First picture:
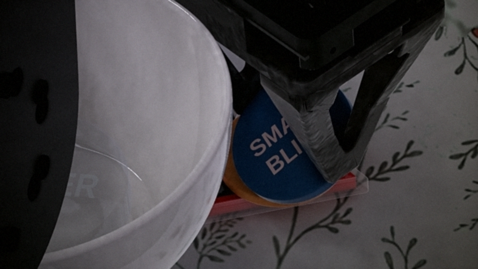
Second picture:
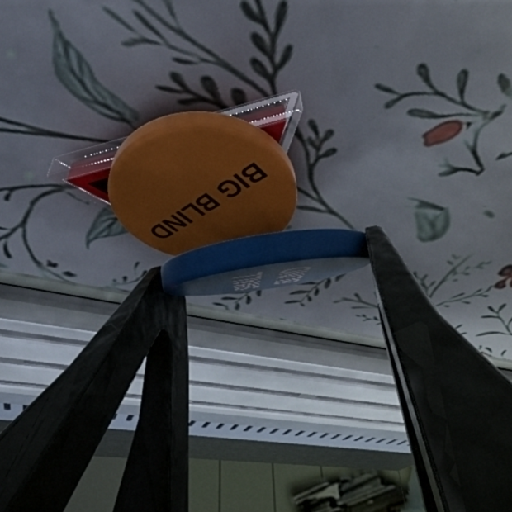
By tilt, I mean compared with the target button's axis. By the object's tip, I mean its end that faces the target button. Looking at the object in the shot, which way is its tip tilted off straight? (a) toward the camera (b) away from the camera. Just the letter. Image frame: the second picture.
a
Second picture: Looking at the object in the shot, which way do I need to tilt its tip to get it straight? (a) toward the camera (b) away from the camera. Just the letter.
b
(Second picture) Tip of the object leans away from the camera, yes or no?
No
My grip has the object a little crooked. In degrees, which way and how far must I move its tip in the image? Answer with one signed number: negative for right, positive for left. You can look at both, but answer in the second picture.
-7.3°
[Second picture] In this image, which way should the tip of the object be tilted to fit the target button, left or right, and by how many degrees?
Right, 7.3 degrees
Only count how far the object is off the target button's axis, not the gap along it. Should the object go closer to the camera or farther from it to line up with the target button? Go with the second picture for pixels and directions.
Farther
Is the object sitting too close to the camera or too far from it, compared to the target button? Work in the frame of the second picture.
Too close
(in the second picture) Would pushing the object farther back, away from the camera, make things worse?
No
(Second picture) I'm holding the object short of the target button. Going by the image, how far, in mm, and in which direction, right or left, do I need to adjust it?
15.1 mm, left
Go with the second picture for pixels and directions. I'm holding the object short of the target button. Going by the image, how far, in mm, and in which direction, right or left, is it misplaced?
15.1 mm, right
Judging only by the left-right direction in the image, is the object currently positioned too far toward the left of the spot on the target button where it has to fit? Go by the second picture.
No
